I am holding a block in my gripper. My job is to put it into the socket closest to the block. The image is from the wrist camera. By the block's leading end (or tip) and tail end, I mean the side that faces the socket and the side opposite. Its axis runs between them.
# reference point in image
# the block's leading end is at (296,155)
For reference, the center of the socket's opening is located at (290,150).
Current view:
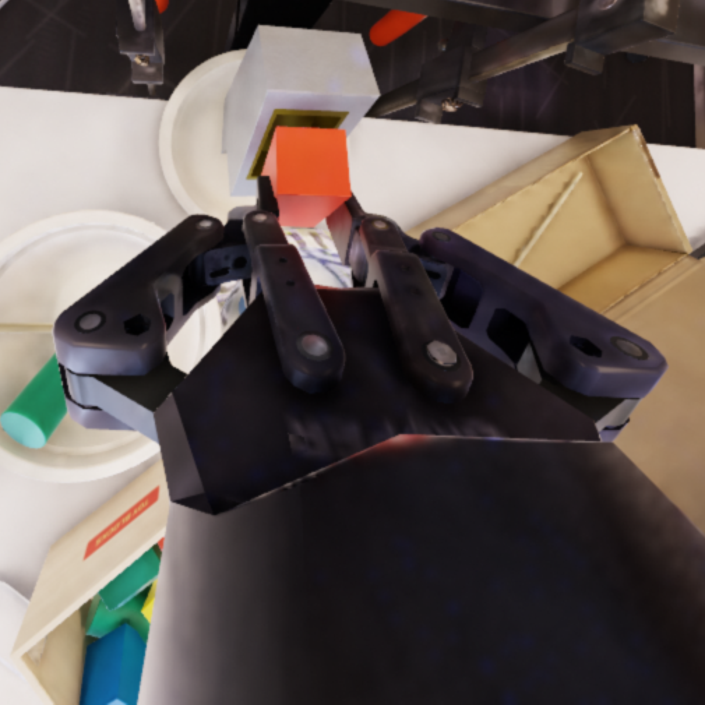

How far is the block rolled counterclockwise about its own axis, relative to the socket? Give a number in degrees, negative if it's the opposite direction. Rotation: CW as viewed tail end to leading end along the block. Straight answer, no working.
7
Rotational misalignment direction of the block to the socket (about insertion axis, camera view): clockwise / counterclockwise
counterclockwise
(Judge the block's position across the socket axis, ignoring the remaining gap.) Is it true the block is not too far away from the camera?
Yes
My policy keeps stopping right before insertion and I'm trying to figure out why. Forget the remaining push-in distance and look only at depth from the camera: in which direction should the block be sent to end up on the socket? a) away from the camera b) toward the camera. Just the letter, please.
a
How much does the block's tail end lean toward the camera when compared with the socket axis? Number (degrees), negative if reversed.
-5
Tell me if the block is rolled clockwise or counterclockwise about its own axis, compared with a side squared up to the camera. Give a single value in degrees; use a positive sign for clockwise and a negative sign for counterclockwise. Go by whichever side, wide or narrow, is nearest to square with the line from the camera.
12
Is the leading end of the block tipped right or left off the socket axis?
right
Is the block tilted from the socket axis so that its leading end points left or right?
right
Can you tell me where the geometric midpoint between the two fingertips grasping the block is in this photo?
(298,194)
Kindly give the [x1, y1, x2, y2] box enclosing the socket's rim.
[250, 114, 342, 176]
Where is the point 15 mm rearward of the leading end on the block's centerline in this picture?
(298,184)
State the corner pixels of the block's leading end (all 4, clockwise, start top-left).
(276,125), (345,128), (311,176), (260,174)
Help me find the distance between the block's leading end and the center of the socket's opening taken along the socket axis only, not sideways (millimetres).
7.8
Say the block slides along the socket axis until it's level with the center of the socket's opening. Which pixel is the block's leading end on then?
(294,141)
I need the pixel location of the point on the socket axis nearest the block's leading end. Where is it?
(292,163)
